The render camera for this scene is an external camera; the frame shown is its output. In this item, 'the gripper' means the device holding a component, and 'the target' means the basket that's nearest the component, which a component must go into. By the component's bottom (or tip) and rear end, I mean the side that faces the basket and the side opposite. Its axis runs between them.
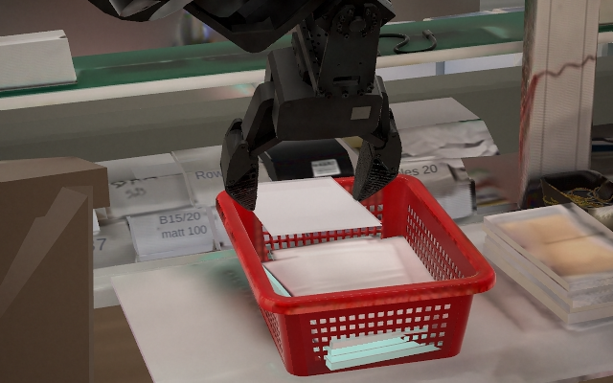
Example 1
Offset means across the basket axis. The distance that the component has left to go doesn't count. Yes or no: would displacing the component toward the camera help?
Yes
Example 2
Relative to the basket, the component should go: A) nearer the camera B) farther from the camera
A
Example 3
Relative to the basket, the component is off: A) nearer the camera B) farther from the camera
B
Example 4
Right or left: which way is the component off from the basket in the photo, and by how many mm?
Left, 36.5 mm
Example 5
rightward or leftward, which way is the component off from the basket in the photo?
leftward
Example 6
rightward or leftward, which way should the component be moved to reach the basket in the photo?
rightward
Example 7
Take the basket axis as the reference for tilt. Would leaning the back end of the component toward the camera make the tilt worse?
No
